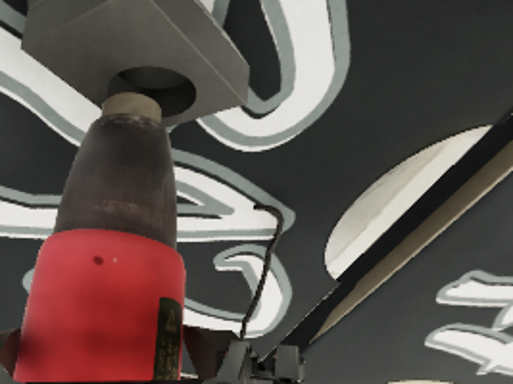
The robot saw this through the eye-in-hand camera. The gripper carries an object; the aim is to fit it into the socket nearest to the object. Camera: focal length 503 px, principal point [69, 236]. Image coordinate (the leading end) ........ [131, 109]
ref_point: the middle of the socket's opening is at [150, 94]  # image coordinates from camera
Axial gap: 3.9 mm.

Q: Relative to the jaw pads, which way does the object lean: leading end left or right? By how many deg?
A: 10° right
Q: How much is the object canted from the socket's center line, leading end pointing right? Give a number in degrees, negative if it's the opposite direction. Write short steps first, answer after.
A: Leading end at [131, 109]
50 mm back along its center line: [120, 193]
If it were straight, that would be at [120, 194]
The difference has a component of 0.0 px right
At about 1.97 px/mm, that's 0.0 / 1.97 = 0.0 mm
Its back end leans asin(0.0 / 50) = 0° that way
Final answer: 0
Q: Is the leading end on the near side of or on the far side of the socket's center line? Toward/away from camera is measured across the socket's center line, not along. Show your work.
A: Leading end at [131, 109], socket at [150, 94]
Gap along the axis ≈ 3.9 mm
Pushed straight in, it lands at [132, 103]
Its miss has a component of 10.6 px to the far side
Scale that way ≈ 1.07 px/mm
Offset = 10.6 / 1.07 = 9.9 mm
Final answer: Far side
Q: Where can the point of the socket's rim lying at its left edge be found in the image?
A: [106, 90]
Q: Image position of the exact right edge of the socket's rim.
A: [196, 98]
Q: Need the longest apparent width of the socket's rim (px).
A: 90
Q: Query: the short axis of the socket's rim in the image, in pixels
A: 52
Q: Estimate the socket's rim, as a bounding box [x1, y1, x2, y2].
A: [106, 66, 196, 118]
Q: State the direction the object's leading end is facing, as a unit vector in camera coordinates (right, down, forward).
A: [0.15, -0.94, 0.31]
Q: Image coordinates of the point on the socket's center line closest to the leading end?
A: [149, 100]
